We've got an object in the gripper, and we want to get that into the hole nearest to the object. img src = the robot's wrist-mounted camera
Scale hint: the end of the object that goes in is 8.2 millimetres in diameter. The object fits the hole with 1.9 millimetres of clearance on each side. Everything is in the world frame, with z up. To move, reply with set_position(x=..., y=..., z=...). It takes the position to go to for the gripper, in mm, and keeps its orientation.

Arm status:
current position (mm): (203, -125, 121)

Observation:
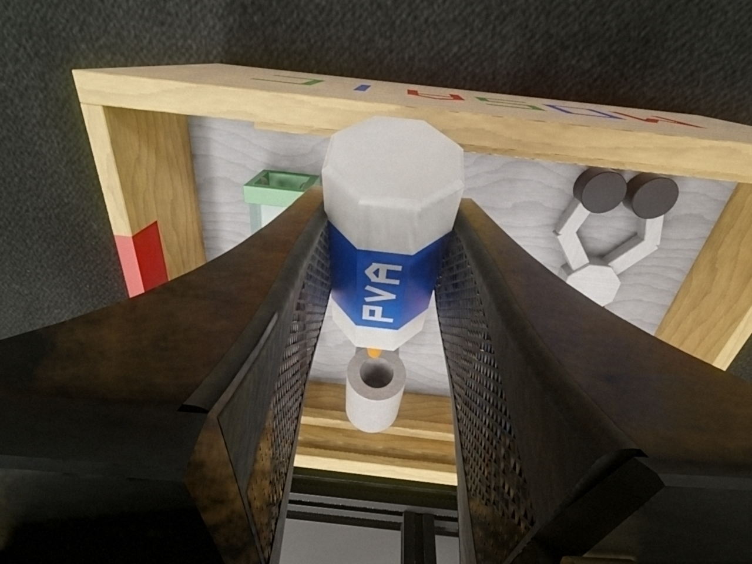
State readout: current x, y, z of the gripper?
(203, -125, 121)
